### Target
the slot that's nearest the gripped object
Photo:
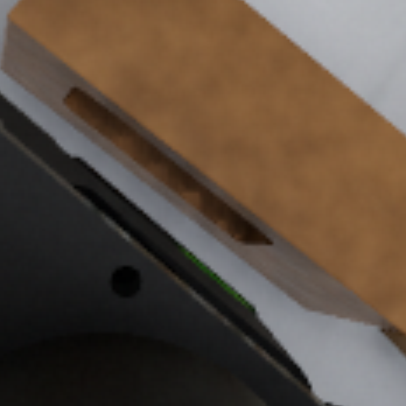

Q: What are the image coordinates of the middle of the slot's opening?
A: x=164, y=170
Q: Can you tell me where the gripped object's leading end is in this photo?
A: x=160, y=232
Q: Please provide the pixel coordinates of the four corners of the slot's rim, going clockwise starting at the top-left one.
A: x=75, y=82, x=279, y=245, x=239, y=243, x=61, y=103
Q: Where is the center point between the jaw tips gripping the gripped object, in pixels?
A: x=97, y=306
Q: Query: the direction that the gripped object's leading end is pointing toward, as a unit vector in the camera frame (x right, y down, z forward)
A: [0.62, -0.73, 0.29]
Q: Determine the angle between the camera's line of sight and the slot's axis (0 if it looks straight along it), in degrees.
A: 75
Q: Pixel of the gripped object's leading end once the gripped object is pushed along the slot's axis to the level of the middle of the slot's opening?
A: x=192, y=186
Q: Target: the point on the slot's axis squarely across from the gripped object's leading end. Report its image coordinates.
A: x=132, y=215
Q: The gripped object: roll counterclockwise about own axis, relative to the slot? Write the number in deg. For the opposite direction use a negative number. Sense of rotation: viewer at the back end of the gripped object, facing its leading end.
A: 2
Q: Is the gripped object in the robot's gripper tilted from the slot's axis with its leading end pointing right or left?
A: Right
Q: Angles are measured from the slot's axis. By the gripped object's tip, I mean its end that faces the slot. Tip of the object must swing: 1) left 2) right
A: 1
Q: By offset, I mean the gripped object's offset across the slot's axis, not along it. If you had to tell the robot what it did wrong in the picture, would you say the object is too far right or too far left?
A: I'd say it's too far right.
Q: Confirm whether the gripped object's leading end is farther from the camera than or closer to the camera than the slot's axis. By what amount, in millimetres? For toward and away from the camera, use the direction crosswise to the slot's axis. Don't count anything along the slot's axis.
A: Unclear from this view: probably between 12.0 mm closer and 5.0 mm farther. I'd look again from closer, or from another side.
